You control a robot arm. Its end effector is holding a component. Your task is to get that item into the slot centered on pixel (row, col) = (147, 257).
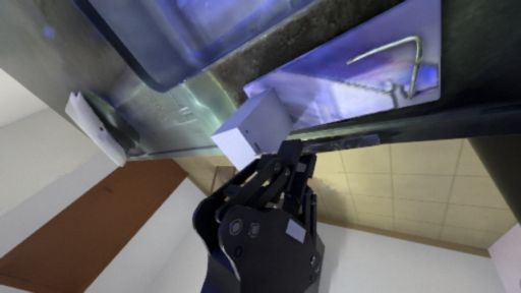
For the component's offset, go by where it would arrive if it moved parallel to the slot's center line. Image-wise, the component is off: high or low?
Low
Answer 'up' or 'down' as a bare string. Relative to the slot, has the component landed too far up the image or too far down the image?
down
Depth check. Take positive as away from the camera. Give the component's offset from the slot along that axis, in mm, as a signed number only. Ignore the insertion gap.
-4
